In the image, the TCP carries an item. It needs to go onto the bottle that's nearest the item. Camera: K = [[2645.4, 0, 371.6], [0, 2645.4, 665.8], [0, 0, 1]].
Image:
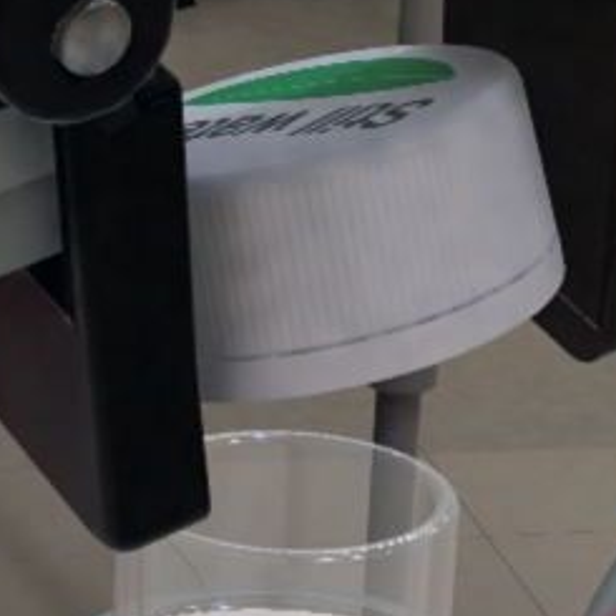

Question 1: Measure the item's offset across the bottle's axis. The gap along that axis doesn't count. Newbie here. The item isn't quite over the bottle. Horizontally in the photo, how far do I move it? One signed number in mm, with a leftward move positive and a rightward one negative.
+3.2 mm

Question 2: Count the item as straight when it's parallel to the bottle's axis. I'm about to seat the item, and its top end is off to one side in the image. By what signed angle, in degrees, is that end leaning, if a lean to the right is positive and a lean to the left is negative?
-15.1°

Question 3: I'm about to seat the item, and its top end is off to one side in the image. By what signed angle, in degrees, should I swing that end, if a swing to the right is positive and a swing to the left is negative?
15.1°

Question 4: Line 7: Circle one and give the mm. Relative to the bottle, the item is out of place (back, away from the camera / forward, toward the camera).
Back, away from the camera, 1.3 mm
